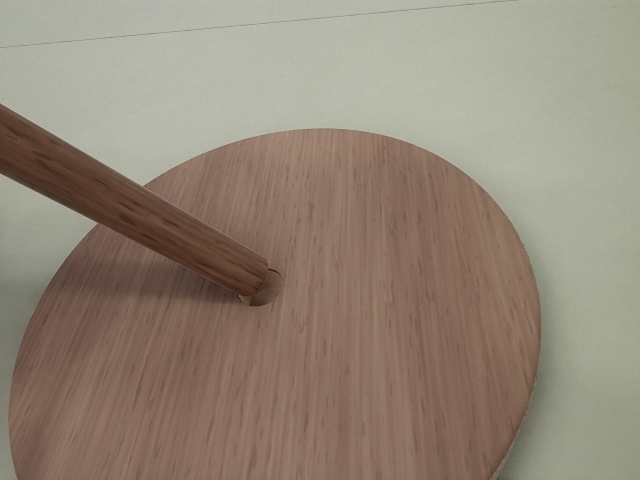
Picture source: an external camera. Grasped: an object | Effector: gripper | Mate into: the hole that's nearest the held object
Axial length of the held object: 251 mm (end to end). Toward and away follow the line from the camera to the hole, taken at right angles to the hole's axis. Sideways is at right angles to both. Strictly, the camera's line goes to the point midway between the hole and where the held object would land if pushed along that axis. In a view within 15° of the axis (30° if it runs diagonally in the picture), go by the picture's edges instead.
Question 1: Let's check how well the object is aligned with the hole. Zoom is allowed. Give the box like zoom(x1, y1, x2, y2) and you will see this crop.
zoom(110, 180, 350, 420)
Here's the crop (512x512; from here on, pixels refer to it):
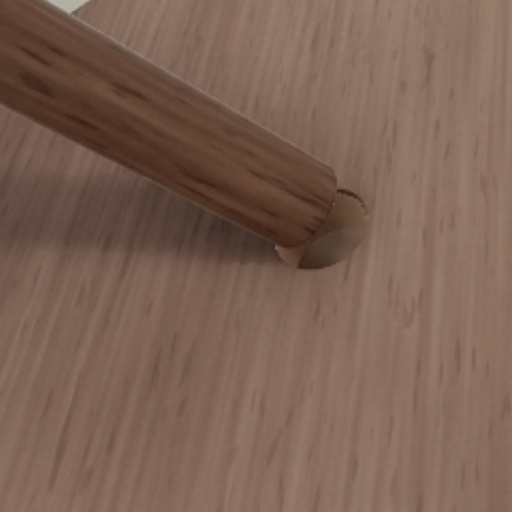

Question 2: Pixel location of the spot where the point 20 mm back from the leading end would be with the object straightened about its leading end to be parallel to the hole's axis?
(256, 104)

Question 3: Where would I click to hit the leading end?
(309, 207)

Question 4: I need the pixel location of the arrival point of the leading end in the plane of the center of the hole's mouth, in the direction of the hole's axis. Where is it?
(320, 230)

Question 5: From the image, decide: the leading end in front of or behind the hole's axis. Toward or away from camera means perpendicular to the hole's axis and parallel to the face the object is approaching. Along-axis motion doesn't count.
In front

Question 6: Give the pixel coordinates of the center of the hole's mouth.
(319, 226)

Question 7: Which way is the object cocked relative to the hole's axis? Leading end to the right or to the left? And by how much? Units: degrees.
30° right

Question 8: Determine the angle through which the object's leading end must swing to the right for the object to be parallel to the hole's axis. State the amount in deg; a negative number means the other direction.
-30
